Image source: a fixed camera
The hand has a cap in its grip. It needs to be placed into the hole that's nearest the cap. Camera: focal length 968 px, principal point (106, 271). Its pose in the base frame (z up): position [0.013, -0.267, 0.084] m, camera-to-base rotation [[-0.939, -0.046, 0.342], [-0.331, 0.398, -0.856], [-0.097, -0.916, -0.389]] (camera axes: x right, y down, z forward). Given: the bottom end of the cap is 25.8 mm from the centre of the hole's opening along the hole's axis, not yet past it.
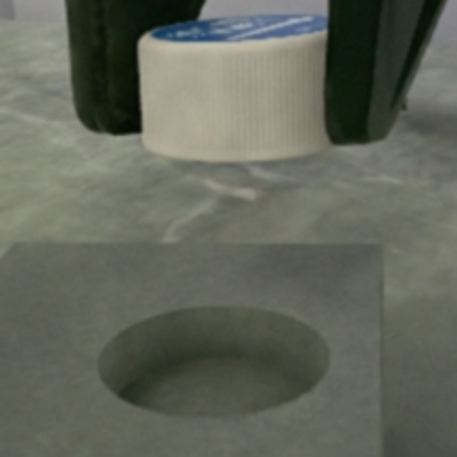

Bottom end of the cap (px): (248, 135)
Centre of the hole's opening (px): (212, 355)
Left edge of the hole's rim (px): (98, 360)
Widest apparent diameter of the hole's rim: 233 px
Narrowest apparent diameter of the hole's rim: 111 px
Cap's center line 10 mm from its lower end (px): (246, 63)
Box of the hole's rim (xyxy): [97, 306, 330, 417]
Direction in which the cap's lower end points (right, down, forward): [0.08, 0.93, 0.35]
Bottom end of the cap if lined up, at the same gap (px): (201, 174)
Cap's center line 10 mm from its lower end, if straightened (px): (245, 63)
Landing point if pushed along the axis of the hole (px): (255, 301)
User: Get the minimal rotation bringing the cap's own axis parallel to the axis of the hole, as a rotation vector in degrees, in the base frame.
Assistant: [-2, 0, 0]
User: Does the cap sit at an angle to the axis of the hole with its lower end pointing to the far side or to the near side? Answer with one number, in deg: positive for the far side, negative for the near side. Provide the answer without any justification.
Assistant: -2
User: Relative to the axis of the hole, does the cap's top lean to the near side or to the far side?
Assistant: Far side
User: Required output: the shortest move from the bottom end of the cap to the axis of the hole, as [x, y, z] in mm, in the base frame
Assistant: [2.4, 17.7, 0.0]
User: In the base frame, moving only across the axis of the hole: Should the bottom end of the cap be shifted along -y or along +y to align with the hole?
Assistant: +y
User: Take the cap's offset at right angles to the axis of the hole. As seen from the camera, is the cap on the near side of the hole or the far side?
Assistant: far
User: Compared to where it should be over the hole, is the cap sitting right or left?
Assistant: right
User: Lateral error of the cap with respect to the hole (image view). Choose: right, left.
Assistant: Right
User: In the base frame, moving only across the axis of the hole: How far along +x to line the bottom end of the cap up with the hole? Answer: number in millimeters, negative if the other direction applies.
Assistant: 2.4
